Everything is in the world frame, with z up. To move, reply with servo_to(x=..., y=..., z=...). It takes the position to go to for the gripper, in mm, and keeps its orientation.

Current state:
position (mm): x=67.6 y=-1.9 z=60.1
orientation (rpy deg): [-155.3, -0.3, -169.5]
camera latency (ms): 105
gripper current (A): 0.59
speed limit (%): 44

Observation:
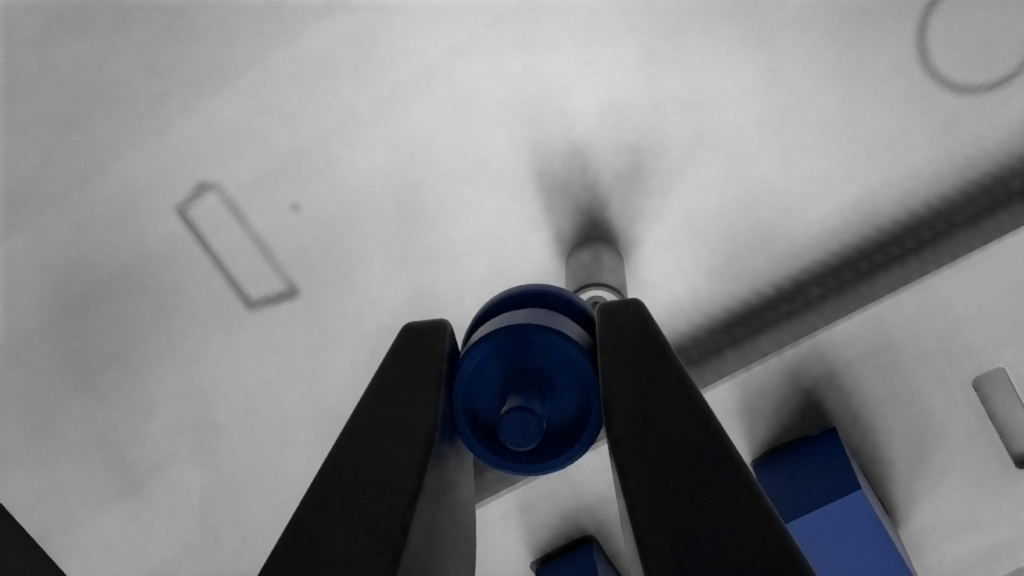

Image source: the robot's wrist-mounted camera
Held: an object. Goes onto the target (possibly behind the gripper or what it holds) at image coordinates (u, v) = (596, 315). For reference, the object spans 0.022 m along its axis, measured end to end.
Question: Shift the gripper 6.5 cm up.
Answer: servo_to(x=67.6, y=-1.9, z=125.1)
